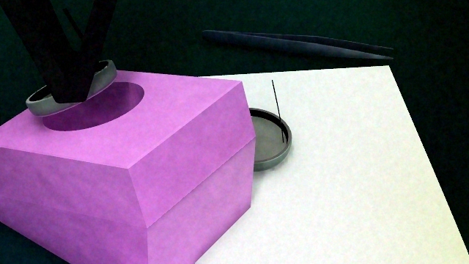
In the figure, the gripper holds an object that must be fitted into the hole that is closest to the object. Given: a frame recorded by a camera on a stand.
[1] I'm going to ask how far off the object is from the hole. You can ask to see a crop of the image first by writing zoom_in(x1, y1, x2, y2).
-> zoom_in(0, 0, 250, 250)
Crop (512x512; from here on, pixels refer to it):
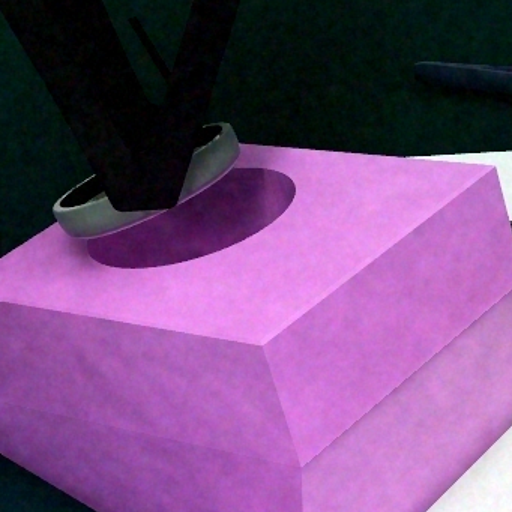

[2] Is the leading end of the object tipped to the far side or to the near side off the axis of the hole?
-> Near side

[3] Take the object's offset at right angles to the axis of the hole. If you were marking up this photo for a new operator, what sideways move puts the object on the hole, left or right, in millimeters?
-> Right, 6.5 mm

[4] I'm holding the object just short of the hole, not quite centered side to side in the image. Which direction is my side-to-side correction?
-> Rightward.

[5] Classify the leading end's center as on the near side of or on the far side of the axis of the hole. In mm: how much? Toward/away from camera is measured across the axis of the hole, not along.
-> Near side, 1.2 mm

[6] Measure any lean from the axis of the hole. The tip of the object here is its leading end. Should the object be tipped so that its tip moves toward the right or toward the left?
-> Its tip should move toward the left.

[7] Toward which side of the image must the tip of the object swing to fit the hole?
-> Left

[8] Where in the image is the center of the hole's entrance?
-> (191, 216)

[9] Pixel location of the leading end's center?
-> (157, 198)

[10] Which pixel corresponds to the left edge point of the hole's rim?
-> (86, 249)

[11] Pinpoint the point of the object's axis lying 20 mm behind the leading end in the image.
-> (120, 125)

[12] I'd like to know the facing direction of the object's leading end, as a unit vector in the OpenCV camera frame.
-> [0.40, 0.87, 0.27]

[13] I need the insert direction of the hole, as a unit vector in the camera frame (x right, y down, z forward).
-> [0.23, 0.87, 0.43]

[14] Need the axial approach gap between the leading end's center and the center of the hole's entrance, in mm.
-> 7.7 mm

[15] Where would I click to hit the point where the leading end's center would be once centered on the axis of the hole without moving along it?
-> (182, 188)

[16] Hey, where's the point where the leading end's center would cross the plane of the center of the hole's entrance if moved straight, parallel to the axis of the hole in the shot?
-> (166, 225)
